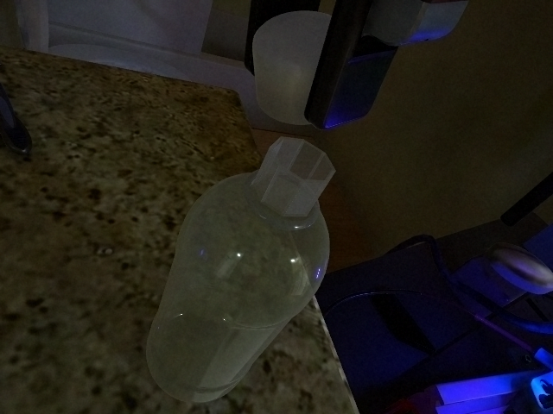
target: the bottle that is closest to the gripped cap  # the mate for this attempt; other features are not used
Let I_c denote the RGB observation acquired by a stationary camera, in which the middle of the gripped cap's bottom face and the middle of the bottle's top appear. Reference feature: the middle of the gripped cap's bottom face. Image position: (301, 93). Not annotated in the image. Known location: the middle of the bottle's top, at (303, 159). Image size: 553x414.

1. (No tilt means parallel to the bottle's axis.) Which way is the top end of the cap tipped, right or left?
It's tipped left.

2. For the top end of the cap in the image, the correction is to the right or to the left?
right

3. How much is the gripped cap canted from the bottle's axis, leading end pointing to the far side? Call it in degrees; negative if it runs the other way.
18.4

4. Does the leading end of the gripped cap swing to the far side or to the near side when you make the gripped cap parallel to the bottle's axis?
Near side

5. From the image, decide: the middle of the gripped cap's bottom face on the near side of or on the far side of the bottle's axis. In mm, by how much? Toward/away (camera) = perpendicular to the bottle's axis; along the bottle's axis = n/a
10.3 mm to the far side

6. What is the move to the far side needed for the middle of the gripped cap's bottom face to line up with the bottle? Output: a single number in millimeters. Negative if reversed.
-10.3

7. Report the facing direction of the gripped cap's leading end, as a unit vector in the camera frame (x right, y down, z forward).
[0.05, 0.56, 0.83]

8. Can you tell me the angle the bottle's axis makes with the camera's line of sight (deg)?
57.4

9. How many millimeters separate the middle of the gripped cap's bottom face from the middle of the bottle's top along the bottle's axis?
14.1 mm

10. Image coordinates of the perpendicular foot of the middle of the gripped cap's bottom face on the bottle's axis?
(323, 122)

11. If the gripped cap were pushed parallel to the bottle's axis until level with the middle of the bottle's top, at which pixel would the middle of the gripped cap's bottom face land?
(284, 130)

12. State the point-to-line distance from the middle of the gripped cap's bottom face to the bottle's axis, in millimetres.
14.3
